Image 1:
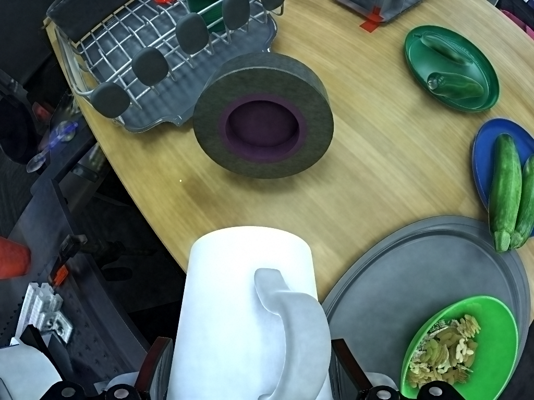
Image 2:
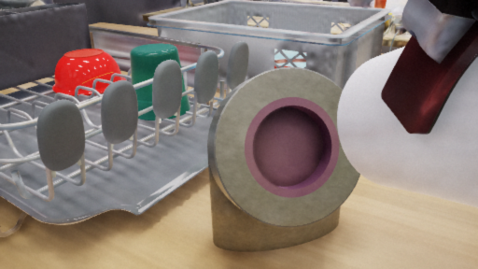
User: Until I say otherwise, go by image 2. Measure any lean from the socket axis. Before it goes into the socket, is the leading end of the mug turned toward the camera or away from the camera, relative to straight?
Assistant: toward
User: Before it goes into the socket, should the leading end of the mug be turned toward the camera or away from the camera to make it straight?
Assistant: away
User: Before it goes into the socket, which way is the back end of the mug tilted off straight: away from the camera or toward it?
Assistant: The back end is tilted 4.8° away from the camera.
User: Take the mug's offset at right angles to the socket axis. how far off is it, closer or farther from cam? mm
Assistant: farther, 3 mm
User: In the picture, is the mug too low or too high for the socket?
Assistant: It's too high in the picture.
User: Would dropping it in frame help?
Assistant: Yes
